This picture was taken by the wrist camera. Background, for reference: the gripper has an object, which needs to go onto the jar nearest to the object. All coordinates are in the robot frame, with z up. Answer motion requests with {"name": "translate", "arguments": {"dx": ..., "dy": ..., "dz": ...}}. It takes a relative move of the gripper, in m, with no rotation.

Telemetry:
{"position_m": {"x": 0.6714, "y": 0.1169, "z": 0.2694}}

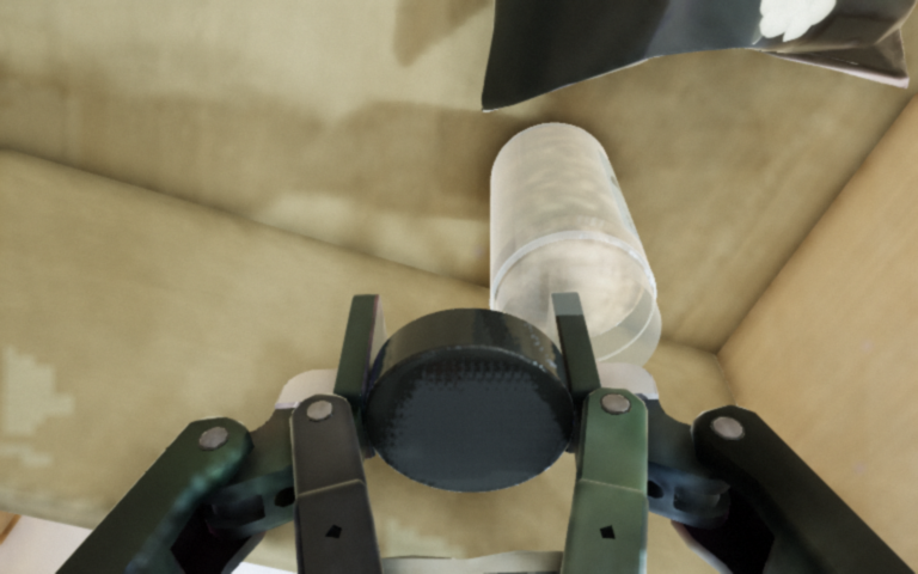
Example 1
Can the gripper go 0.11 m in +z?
{"name": "translate", "arguments": {"dx": 0.0000, "dy": 0.0000, "dz": 0.1100}}

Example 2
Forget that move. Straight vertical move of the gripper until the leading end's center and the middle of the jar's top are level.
{"name": "translate", "arguments": {"dx": 0.0000, "dy": 0.0000, "dz": -0.0138}}
